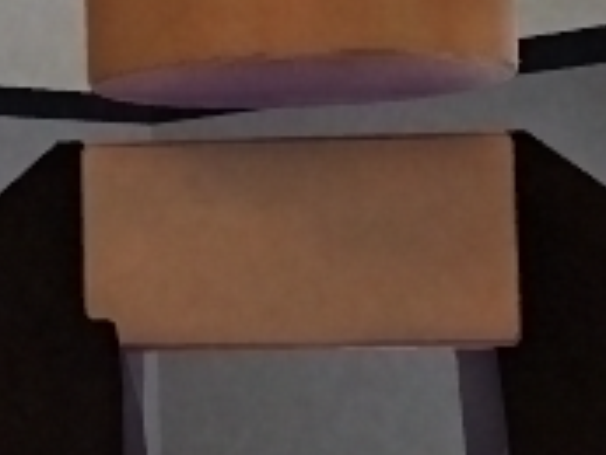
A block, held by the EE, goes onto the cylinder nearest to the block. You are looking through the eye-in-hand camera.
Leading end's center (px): (294, 158)
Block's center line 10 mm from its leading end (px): (298, 287)
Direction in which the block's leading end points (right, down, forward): [-0.01, -0.99, 0.17]
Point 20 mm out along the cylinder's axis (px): (312, 385)
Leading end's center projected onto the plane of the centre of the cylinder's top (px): (292, 111)
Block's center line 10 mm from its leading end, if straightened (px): (299, 287)
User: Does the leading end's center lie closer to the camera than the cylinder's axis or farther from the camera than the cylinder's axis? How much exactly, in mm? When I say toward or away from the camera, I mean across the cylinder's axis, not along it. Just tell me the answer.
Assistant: Farther, 16.7 mm
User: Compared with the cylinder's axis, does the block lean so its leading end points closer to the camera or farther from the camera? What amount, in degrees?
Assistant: Farther, 3°
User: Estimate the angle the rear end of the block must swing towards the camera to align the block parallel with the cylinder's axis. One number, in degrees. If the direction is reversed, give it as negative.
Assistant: -3
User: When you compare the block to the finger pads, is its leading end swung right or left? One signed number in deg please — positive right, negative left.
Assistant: 1
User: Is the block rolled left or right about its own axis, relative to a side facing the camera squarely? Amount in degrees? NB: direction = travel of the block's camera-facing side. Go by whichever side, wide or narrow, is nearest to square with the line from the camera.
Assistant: 0°
